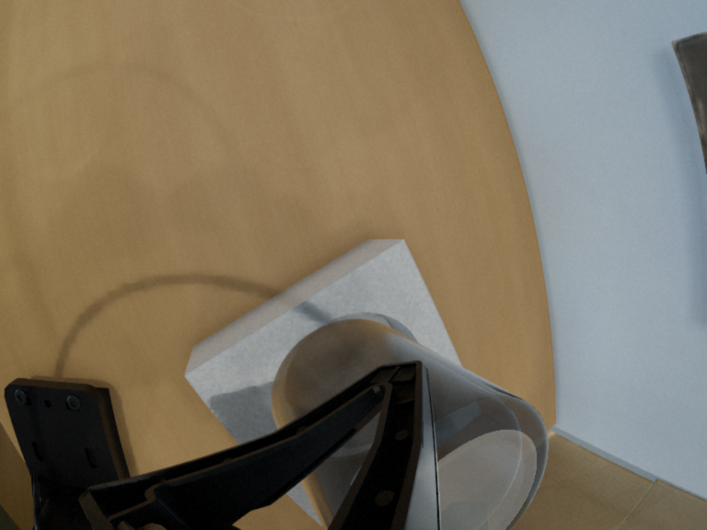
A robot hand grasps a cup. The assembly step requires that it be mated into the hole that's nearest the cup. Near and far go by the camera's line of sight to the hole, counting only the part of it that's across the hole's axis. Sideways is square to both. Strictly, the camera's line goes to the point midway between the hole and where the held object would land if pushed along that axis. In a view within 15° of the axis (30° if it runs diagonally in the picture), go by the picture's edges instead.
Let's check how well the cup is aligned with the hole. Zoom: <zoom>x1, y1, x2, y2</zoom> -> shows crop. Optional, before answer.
<zoom>140, 180, 490, 530</zoom>
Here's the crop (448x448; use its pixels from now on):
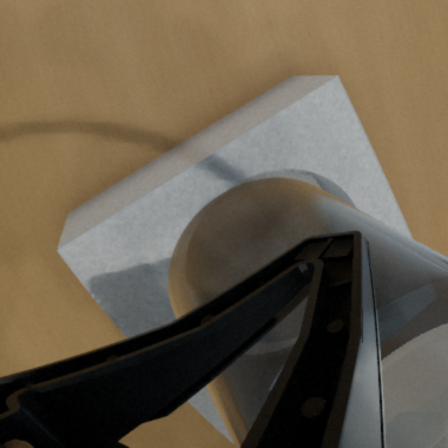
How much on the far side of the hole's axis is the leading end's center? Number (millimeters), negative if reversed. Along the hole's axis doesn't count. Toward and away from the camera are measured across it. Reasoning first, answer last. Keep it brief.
Leading end at (269, 275), hole at (281, 262)
Gap along the axis ≈ 15.9 mm
Pushed straight in, it lands at (256, 259)
Its miss has a component of 19.0 px closer to the camera
Scale that way ≈ 2.19 px/mm
Offset = 19.0 / 2.19 = 8.7 mm
=> -8.7
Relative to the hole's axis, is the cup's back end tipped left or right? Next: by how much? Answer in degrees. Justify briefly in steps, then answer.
Leading end at (269, 275)
50 mm back along its center line: (337, 348)
If it were straight, that would be at (334, 349)
The difference has a component of 3.4 px right
At about 3.82 px/mm, that's 3.4 / 3.82 = 0.9 mm
Its back end leans asin(0.9 / 50) = 1° that way, so its leading end points left
=> Right, 1°
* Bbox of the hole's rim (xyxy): [185, 168, 364, 342]
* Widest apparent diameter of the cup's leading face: 200 px
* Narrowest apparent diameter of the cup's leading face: 170 px
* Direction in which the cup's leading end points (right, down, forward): [-0.36, -0.06, 0.93]
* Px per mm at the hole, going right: 2.5
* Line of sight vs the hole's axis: 31°
